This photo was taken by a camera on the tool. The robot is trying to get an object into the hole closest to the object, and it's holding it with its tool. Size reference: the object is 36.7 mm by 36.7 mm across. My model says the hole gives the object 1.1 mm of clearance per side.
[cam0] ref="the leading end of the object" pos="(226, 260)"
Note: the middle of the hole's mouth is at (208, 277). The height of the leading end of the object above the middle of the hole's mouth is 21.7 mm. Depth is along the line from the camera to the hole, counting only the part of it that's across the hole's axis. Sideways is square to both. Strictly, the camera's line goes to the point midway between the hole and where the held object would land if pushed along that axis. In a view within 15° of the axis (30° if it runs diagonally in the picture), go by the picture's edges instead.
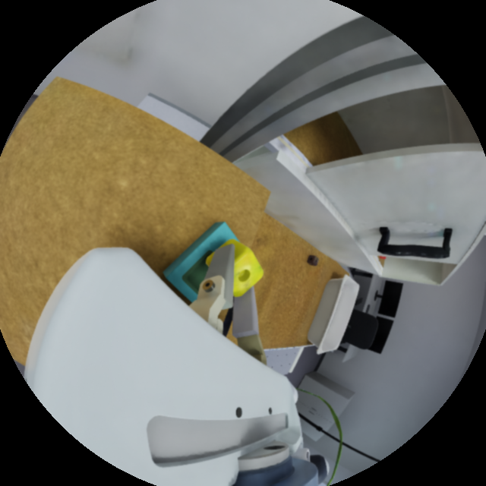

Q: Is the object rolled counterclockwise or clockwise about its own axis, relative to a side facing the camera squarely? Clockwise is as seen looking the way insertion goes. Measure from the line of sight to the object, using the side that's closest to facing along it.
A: clockwise
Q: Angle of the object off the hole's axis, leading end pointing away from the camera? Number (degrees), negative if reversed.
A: -6.4
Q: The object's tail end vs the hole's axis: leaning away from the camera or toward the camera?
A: away
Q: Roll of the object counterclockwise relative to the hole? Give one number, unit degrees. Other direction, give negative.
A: -1.4
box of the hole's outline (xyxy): [185, 253, 229, 299]
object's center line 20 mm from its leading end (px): (235, 268)
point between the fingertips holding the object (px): (234, 263)
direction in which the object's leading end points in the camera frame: [-0.52, -0.30, 0.80]
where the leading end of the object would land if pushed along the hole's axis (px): (217, 257)
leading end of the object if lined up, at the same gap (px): (216, 282)
